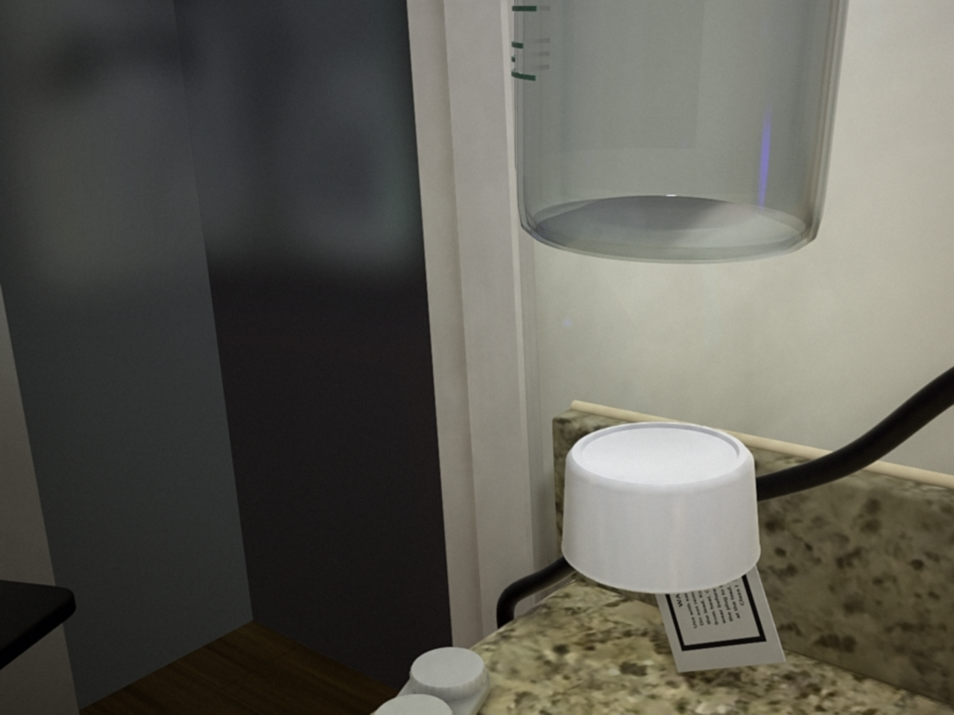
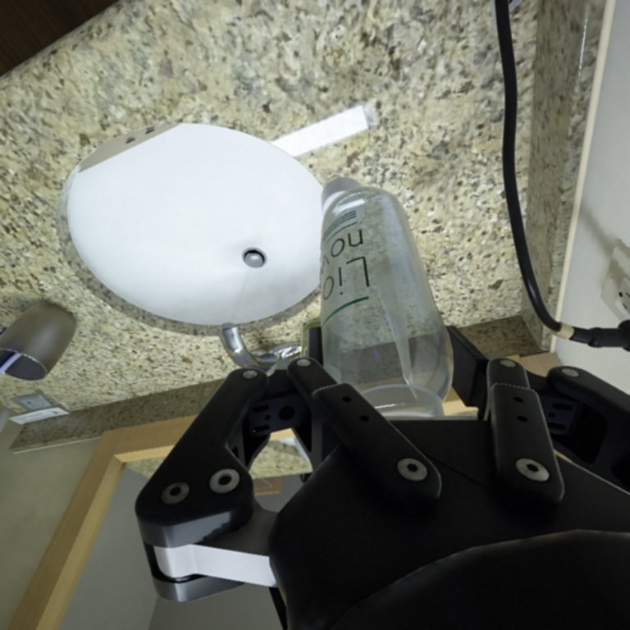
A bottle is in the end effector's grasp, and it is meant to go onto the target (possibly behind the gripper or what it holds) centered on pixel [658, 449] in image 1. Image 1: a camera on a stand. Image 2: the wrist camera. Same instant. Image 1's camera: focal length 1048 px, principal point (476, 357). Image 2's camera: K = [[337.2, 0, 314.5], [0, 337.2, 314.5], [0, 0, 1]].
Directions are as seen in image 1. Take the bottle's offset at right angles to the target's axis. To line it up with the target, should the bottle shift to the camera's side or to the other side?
the camera's side
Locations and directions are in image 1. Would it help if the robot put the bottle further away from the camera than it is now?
No
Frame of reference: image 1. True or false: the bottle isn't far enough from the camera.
False
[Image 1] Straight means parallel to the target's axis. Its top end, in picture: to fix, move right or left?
left
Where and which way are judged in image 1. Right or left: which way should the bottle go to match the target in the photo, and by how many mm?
Left, 2 mm
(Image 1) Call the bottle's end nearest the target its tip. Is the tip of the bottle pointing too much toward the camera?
No
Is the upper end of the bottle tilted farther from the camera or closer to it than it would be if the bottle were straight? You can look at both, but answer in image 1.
closer
